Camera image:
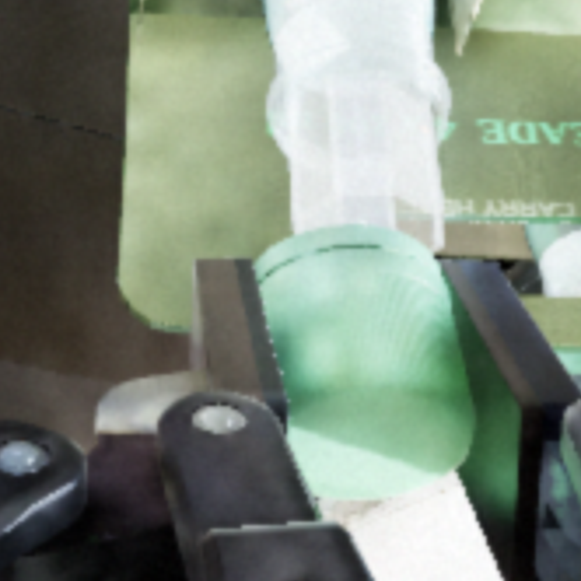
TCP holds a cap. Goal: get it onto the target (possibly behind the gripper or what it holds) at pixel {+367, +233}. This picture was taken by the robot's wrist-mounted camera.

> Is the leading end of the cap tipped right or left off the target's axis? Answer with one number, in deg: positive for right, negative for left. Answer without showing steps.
-4
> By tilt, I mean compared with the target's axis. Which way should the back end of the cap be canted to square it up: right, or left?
It should be canted left.
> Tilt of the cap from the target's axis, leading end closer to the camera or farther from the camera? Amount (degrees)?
Farther, 6°
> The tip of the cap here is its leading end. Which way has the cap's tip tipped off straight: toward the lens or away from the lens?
Away from the lens, by 6°.
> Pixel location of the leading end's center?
(341, 288)
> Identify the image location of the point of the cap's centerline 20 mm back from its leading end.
(364, 426)
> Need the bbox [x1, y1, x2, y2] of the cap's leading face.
[243, 222, 441, 347]
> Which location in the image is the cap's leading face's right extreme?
(441, 277)
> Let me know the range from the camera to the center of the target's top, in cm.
17.5 cm
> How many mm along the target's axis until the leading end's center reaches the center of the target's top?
8.1 mm
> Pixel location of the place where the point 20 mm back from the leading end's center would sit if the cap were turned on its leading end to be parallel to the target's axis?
(351, 437)
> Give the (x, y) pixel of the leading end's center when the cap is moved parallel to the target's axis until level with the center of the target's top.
(337, 234)
